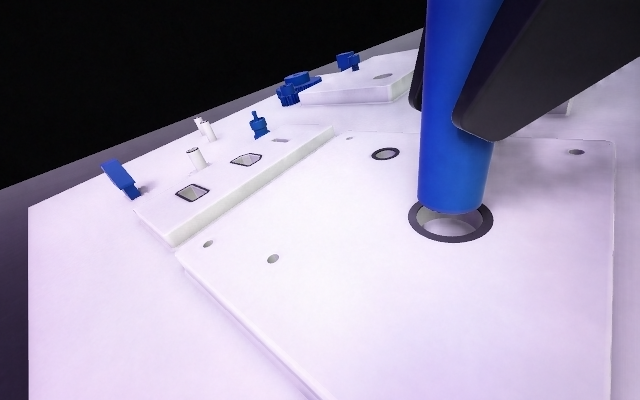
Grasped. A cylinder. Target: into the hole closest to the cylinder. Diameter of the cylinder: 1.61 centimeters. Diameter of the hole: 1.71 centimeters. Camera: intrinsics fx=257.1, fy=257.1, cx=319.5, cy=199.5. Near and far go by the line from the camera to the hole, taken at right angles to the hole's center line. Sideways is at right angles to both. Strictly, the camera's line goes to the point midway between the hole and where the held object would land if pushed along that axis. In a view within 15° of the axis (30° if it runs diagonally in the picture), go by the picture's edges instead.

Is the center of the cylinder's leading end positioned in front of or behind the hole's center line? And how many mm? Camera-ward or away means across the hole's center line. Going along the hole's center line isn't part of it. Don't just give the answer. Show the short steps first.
Bottom at [448, 198], hole at [447, 215]
Gap along the axis ≈ 6.0 mm
Pushed straight in, it lands at [447, 215]
Its miss has a component of 0.5 px away from the viewer
Scale that way ≈ 2.19 px/mm
Offset = 0.5 / 2.19 = 0.2 mm
=> behind, 0.2 mm

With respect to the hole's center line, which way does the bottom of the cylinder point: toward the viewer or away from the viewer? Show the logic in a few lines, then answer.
If it were straight, the cylinder would be seen about 54° from end-on
It's seen about 58° from end-on
Its top leans 58 - 54 = 4° away from the viewer, so its bottom points toward the viewer
=> toward

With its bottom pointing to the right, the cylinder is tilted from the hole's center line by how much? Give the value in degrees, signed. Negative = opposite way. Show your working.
Bottom at [448, 198]
30 mm back along its center line: [462, 81]
If it were straight, that would be at [451, 85]
The difference has a component of 12.2 px to the right
At about 5.33 px/mm, that's 12.2 / 5.33 = 2.3 mm
Its top leans asin(2.3 / 30) = 4° that way, so its bottom points to the left
=> -4

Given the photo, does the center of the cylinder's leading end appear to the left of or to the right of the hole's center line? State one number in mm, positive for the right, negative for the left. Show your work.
Bottom at [448, 198], hole at [447, 215]
Gap along the axis ≈ 6.0 mm
Pushed straight in, it lands at [447, 215]
Its miss has a component of 0.3 px to the left
Scale that way ≈ 3.86 px/mm
Offset = 0.3 / 3.86 = 0.1 mm
=> -0.1
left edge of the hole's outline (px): [416, 214]
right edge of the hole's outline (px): [483, 217]
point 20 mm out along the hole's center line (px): [449, 153]
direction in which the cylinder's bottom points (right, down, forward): [0.15, 0.84, 0.52]
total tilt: 6 degrees
